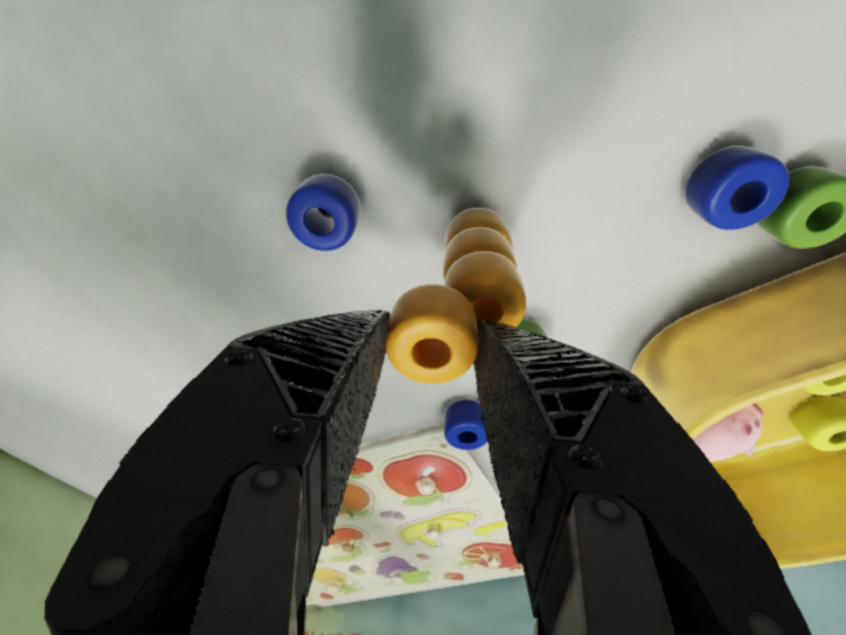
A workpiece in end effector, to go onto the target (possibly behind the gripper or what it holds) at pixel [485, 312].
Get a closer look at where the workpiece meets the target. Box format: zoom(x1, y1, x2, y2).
zoom(290, 140, 640, 490)
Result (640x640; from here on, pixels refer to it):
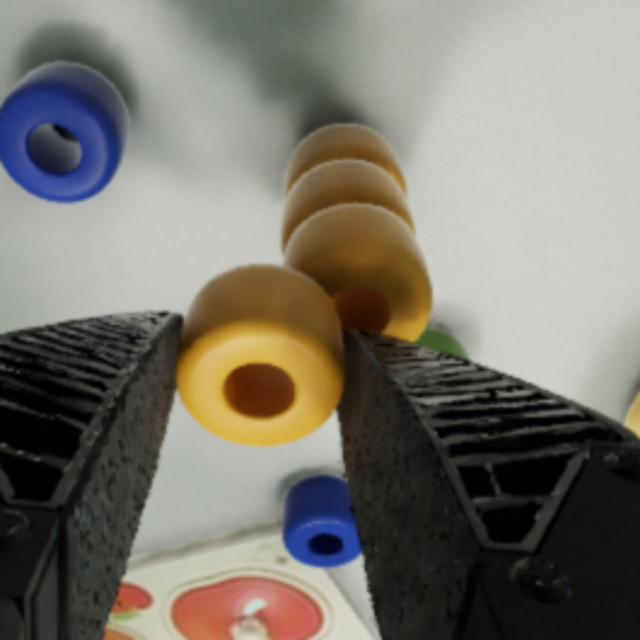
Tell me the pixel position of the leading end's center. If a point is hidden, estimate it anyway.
(262, 322)
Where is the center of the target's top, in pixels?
(357, 315)
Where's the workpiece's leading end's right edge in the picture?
(336, 318)
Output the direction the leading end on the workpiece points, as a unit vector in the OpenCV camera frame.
[0.05, -0.59, 0.81]
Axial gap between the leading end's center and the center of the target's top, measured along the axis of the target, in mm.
1.1 mm
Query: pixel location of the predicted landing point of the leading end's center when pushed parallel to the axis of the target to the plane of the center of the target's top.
(262, 318)
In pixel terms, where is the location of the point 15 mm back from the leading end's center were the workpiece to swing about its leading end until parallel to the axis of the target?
(260, 376)
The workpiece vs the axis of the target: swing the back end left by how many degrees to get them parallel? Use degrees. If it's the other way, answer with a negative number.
0
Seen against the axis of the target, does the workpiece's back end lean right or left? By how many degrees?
0°
